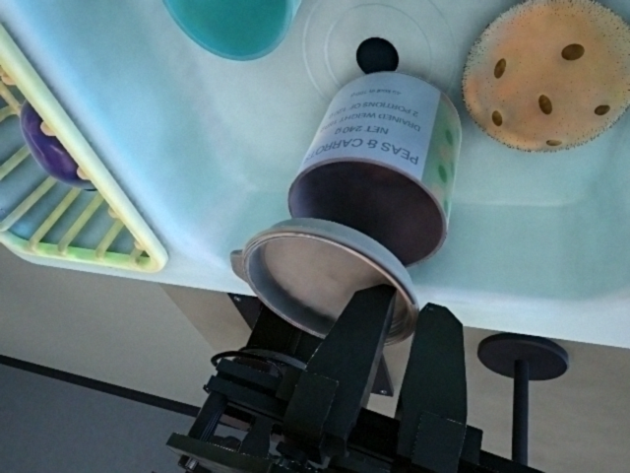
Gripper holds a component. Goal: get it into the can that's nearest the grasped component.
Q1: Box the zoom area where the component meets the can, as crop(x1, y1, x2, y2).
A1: crop(150, 60, 460, 370)
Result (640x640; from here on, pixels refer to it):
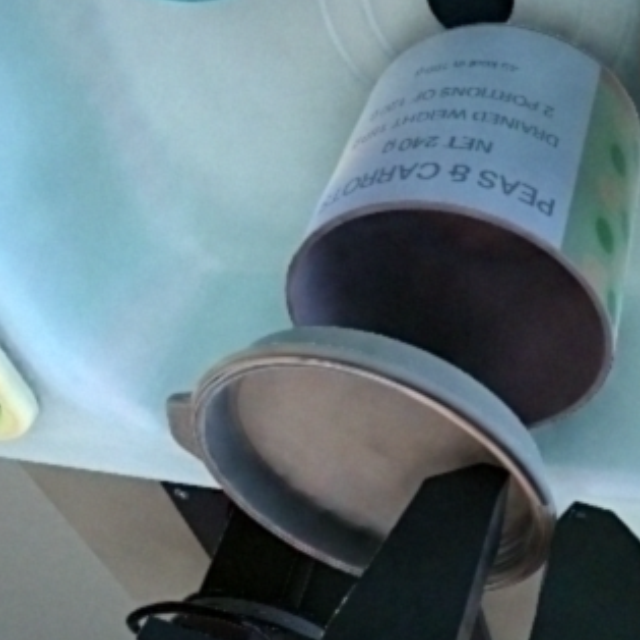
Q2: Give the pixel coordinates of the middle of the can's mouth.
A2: (442, 332)
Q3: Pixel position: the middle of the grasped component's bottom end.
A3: (379, 446)
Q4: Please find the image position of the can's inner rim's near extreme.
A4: (480, 219)
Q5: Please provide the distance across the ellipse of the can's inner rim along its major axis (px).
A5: 318
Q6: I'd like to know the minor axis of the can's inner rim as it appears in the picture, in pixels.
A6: 205
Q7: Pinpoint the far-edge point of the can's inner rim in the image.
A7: (413, 417)
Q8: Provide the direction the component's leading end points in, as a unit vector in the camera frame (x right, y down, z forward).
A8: [0.36, -0.72, 0.59]
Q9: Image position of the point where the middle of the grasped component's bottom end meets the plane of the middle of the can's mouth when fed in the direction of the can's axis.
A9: (417, 332)
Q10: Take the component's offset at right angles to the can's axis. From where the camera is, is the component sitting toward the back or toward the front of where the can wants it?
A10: back
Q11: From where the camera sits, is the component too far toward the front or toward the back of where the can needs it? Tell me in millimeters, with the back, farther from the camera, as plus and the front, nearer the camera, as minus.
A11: +2 mm
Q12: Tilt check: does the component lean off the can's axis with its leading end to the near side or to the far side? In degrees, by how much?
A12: 1° to the far side
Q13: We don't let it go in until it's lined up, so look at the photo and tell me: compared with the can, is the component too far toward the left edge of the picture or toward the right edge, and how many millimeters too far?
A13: Toward the left edge, 4 mm
